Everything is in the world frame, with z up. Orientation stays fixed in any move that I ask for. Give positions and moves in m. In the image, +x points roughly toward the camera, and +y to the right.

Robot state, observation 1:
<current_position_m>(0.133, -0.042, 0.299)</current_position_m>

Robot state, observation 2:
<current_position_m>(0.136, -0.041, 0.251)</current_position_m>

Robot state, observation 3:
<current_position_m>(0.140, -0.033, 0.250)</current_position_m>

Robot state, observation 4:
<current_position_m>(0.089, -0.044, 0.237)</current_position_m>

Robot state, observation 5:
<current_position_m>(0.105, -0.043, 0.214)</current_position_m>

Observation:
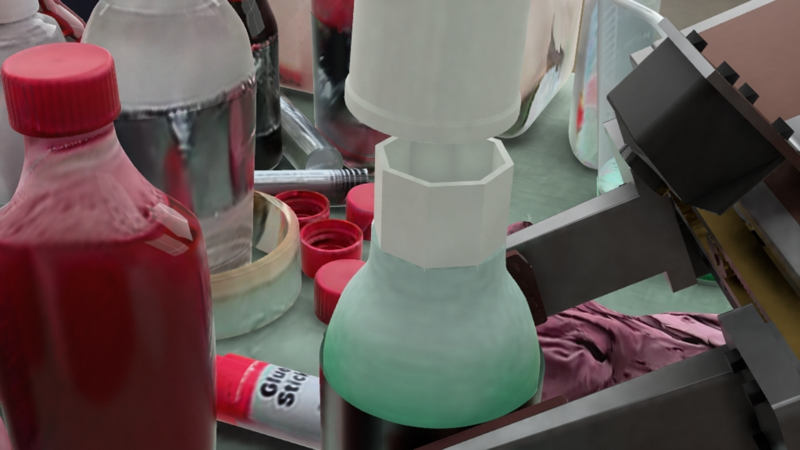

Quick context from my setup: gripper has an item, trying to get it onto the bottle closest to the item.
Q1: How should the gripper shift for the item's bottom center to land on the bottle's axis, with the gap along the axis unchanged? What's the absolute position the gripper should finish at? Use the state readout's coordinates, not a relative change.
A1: (0.105, -0.040, 0.214)
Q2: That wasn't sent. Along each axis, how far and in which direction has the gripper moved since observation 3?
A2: (-0.035, -0.010, -0.036)
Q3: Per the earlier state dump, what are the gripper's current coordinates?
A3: (0.105, -0.043, 0.214)
